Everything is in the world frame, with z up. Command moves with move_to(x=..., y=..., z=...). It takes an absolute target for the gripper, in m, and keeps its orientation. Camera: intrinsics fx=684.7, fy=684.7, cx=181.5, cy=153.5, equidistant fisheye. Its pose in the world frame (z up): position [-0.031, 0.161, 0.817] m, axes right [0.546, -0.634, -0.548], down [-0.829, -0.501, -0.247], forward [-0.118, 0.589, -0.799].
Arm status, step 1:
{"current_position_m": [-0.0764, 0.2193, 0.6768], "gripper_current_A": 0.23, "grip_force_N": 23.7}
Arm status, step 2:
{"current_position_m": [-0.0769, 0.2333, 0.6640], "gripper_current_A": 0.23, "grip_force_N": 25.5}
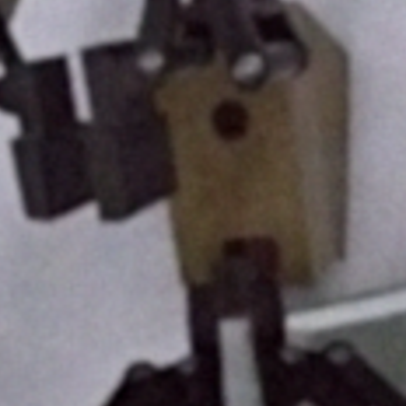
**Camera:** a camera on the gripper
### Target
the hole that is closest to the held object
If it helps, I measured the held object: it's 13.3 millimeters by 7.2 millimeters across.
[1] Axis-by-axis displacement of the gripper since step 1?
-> [-0.0005, 0.0140, -0.0128]
